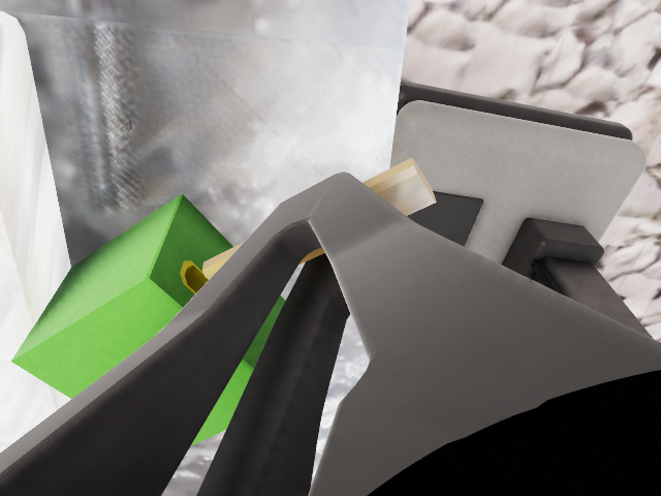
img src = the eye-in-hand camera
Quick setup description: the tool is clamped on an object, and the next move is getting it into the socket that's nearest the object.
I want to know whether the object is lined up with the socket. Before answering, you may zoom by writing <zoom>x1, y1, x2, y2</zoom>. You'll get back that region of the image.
<zoom>140, 250, 250, 360</zoom>
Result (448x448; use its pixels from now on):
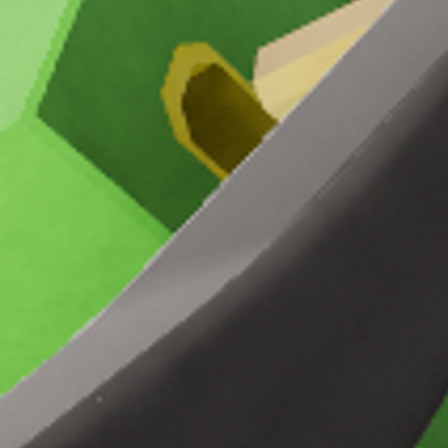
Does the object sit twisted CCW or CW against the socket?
It sits twisted 9° CCW.
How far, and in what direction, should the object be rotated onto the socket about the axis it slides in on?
9 degrees clockwise
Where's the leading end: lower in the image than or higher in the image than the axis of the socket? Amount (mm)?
Higher, 0.4 mm
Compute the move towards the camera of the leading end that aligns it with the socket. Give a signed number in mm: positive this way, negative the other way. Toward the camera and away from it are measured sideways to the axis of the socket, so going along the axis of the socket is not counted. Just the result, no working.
0.3
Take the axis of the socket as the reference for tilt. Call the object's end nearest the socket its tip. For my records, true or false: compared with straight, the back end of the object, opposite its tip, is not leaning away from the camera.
True
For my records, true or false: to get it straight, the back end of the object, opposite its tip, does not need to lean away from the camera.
False
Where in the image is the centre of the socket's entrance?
(267, 159)
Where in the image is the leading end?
(322, 117)
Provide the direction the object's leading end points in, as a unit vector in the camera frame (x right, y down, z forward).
[-0.85, 0.39, 0.36]
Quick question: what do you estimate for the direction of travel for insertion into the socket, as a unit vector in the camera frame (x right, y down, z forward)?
[-0.84, 0.46, 0.28]
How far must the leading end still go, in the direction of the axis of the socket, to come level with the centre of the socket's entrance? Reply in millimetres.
3.5 mm
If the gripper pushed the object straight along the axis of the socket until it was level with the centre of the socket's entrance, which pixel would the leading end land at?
(266, 150)
